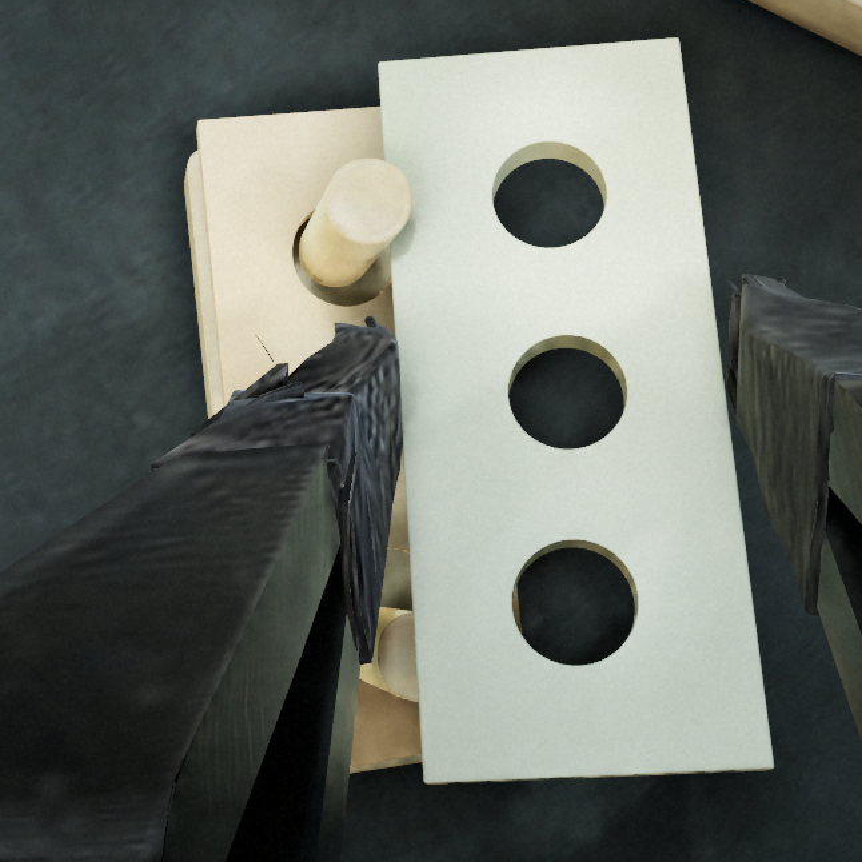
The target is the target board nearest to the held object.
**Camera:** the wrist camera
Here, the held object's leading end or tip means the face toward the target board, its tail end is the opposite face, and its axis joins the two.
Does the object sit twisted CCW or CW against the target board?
It sits twisted 3° CW.
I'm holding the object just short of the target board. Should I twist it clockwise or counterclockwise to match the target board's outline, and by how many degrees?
Counterclockwise, 3 degrees.
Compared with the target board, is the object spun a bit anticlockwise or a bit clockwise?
clockwise
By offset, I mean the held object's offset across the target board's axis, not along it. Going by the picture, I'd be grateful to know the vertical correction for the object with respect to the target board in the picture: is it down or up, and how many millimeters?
Down, 1.9 mm
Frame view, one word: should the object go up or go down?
down
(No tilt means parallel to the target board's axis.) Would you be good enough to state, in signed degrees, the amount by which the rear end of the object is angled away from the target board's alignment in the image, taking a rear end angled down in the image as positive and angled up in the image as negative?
-11°
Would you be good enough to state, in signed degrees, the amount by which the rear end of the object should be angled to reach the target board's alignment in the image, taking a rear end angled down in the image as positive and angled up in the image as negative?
+11°
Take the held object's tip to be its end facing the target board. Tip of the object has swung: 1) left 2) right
2
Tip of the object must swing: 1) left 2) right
1
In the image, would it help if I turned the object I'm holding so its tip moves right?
No
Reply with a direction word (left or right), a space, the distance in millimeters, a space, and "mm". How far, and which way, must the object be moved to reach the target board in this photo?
left 15.6 mm
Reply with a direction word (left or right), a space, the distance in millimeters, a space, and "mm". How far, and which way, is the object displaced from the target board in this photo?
right 15.6 mm
